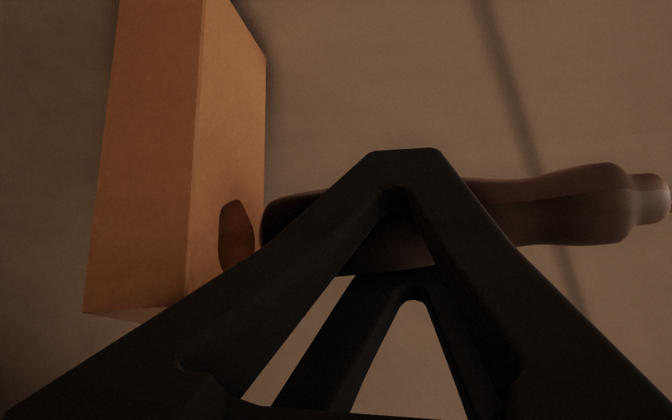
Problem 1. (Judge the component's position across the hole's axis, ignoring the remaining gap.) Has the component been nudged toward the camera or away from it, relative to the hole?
Toward it

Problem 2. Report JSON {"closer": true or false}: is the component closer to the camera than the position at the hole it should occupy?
{"closer": true}
